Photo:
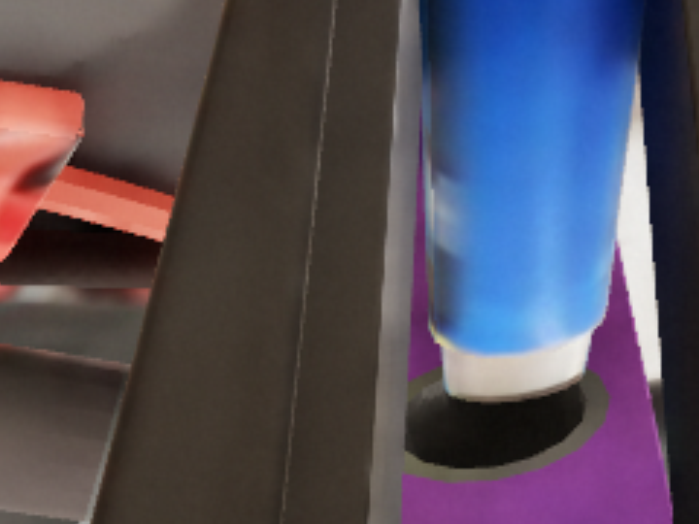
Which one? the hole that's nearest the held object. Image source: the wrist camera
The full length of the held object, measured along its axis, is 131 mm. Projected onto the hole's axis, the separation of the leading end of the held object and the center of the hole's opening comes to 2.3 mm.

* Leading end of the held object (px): [515, 378]
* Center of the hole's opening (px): [491, 415]
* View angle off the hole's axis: 26 degrees
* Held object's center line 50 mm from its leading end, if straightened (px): [448, 80]
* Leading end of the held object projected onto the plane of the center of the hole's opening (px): [517, 389]
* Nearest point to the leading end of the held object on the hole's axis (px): [488, 404]

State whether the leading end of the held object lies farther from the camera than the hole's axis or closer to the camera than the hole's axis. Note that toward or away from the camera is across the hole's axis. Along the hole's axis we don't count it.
Farther

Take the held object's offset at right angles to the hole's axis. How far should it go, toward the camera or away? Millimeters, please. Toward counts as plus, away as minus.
+1.7 mm

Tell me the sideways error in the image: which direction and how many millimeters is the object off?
Right, 3.1 mm

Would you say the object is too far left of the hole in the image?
No

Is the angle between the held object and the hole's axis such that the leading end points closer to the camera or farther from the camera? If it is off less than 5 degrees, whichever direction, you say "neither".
Farther

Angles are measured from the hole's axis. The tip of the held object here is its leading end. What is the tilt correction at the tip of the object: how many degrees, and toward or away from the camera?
14° toward the camera

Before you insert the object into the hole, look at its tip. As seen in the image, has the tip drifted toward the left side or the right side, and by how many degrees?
The left side, 4 degrees

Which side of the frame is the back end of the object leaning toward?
Right
